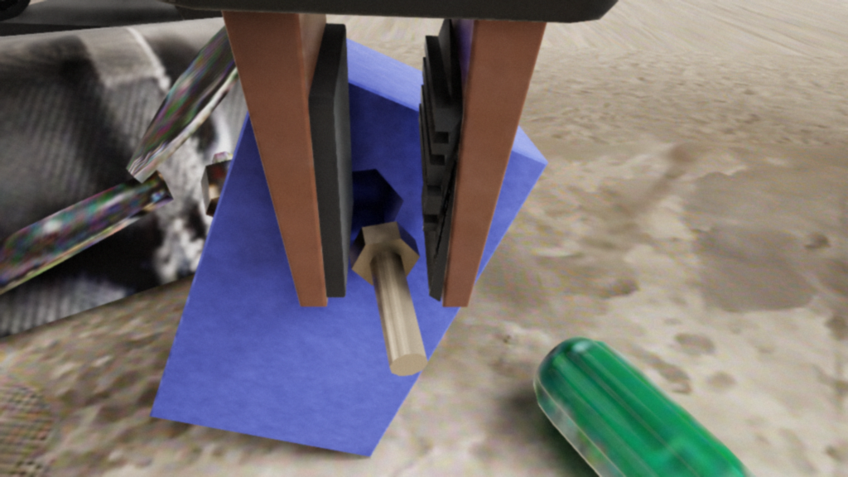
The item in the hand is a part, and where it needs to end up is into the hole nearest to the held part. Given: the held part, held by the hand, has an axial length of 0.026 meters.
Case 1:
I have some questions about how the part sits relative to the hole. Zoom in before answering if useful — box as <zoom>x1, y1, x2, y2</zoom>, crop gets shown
<zoom>250, 130, 540, 420</zoom>
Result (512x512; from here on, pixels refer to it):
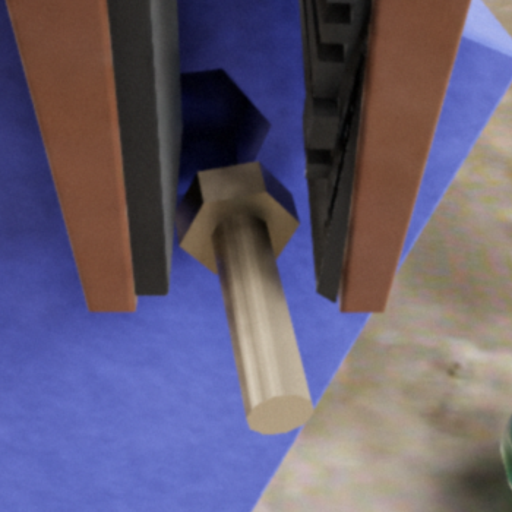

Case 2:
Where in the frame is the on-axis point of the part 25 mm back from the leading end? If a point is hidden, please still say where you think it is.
[278, 405]

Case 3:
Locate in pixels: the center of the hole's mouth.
[192, 134]

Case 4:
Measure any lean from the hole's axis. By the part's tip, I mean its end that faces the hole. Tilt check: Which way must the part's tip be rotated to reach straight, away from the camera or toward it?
The tip must be rotated 13° away from the camera.

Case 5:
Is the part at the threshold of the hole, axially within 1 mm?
No

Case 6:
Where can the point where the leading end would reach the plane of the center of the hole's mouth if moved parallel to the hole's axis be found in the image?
[223, 132]

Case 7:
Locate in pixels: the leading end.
[233, 203]

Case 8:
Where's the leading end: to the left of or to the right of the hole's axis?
Right

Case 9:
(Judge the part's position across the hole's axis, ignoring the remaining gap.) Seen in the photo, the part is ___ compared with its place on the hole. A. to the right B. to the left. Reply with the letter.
A

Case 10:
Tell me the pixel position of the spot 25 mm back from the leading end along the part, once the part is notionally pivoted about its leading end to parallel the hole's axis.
[254, 364]

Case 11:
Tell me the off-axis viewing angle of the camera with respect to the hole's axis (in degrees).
28°
